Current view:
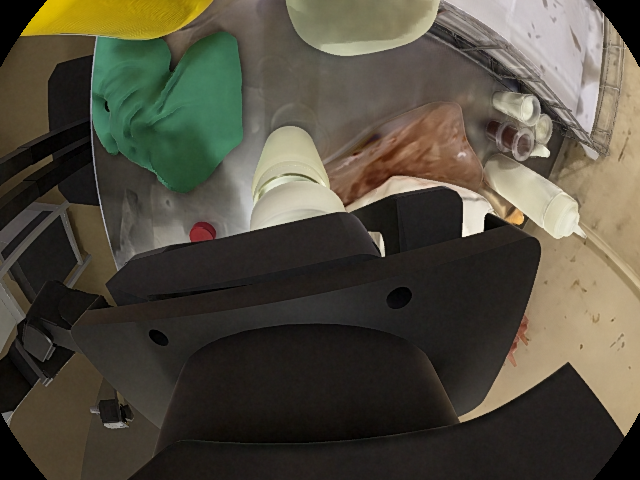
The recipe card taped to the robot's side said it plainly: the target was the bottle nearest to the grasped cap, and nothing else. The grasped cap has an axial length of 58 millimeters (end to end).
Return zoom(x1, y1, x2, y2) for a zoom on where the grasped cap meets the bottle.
zoom(200, 150, 360, 310)
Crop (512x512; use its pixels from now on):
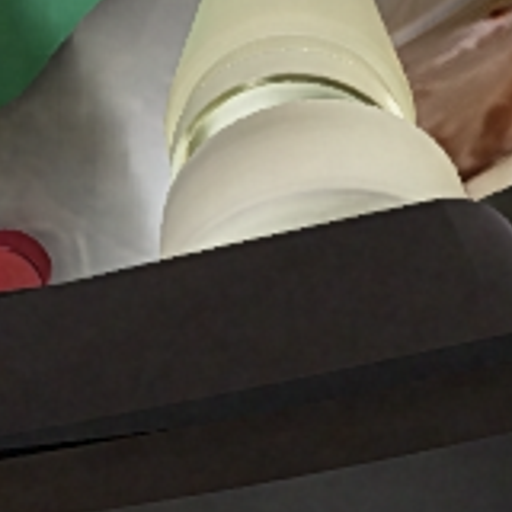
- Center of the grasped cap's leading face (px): (315, 233)
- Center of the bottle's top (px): (292, 189)
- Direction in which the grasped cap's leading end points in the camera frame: [-0.14, -0.67, 0.73]
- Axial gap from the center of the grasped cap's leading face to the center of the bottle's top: 20.9 mm
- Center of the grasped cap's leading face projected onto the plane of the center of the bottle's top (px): (310, 178)
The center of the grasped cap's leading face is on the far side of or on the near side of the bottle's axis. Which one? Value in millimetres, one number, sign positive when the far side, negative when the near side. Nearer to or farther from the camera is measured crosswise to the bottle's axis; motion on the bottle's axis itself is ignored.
-2.3
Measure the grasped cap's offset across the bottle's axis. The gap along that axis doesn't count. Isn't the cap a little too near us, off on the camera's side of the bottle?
Yes
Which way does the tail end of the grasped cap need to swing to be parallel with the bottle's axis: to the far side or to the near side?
Near side
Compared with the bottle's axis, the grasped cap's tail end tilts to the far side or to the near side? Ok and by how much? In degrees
Far side, 7 degrees
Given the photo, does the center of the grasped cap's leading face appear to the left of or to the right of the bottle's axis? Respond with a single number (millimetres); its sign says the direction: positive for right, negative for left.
3.9
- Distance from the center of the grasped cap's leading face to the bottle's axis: 4.5 mm
